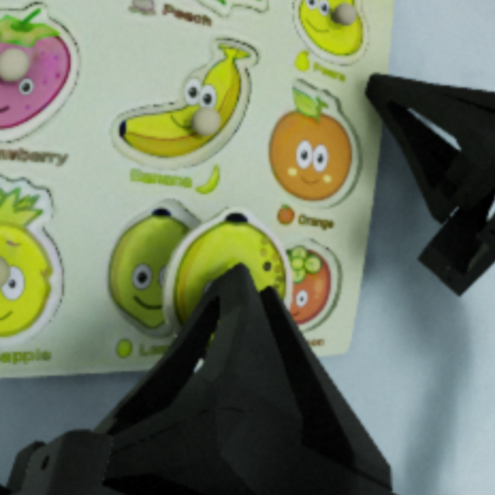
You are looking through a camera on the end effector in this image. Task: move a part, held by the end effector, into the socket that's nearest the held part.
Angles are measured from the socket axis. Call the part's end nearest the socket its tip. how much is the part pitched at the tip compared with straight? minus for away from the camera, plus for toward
-7°

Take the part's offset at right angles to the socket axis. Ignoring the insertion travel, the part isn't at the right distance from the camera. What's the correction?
Bring it closer to the camera.

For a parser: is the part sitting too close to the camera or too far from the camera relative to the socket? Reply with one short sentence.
It is too far from the camera.

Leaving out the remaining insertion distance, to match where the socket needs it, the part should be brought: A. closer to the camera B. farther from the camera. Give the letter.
A
